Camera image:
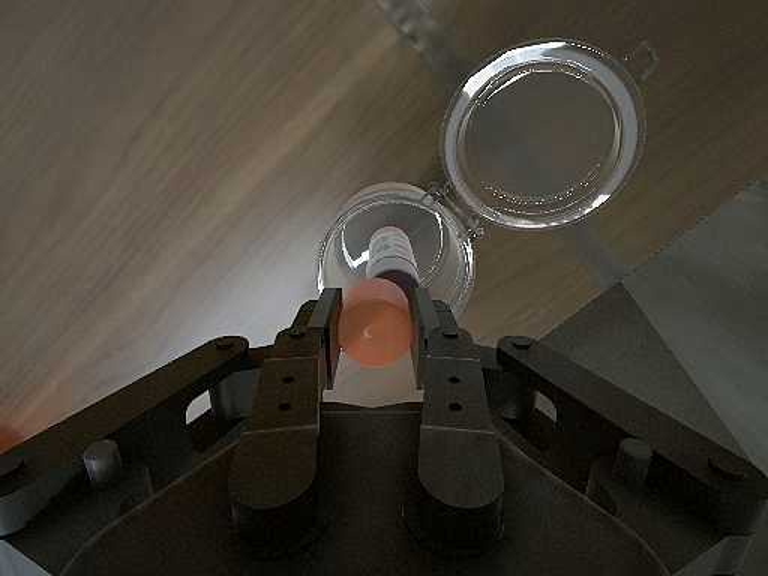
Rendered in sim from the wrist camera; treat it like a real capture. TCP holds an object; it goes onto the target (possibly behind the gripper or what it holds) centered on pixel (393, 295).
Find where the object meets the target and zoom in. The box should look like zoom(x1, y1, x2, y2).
zoom(330, 180, 510, 360)
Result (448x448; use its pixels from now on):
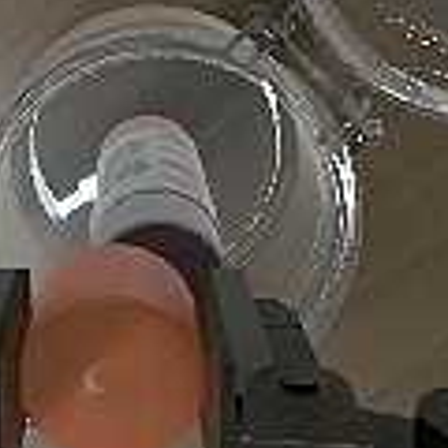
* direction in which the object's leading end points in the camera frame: [-0.01, -0.32, 0.95]
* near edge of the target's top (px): (157, 218)
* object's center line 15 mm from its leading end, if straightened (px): (113, 359)
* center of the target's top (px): (159, 287)
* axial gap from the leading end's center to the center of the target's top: 12 mm
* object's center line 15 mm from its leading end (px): (113, 359)
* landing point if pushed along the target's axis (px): (115, 298)

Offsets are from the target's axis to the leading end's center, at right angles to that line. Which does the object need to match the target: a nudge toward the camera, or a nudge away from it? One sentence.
It needs a nudge toward the camera.
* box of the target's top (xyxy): [88, 218, 230, 352]
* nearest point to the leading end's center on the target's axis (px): (161, 310)
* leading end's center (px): (114, 322)

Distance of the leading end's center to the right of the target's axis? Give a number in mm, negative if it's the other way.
-8

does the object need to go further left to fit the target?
no
